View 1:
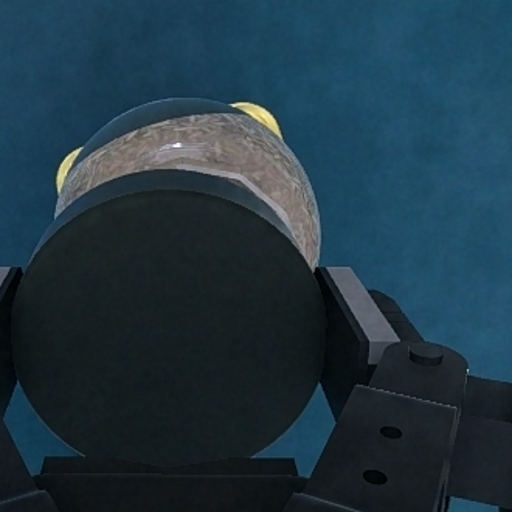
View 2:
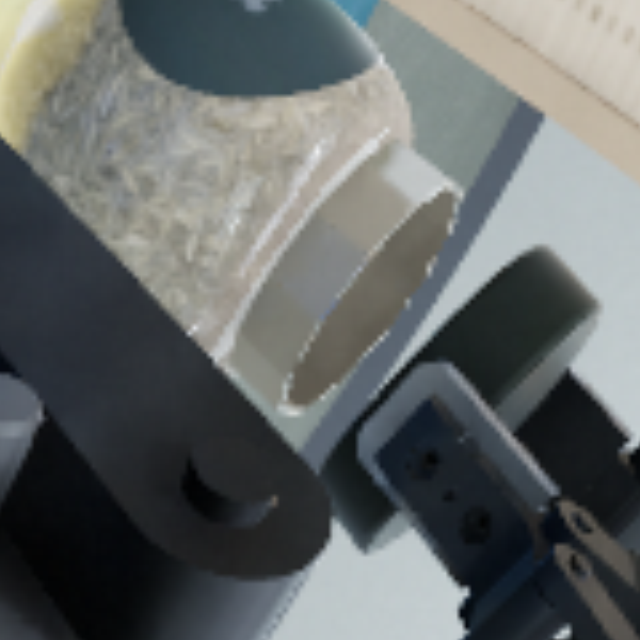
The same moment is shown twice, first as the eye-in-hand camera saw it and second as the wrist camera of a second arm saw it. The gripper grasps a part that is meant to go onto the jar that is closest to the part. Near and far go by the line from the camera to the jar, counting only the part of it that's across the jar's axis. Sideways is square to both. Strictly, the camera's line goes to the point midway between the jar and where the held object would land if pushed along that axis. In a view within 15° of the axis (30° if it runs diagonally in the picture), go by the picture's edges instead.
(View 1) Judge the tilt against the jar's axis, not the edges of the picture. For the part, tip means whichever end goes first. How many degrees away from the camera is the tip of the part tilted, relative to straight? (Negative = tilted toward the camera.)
-7°
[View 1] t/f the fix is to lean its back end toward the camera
true
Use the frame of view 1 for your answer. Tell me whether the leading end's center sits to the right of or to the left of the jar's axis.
left
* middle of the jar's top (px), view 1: (191, 275)
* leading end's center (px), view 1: (167, 304)
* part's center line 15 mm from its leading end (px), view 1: (167, 335)
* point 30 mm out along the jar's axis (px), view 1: (195, 314)
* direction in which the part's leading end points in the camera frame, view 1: [0.02, -0.30, 0.95]
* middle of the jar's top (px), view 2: (375, 301)
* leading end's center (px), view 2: (432, 368)
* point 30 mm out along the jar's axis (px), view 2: (472, 388)
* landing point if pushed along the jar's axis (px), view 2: (363, 307)
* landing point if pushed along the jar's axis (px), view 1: (167, 278)
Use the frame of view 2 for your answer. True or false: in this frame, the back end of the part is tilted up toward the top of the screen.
False
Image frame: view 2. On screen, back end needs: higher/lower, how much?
Higher, 7°
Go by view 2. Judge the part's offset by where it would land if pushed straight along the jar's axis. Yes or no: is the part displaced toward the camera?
Yes
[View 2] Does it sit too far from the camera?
No.
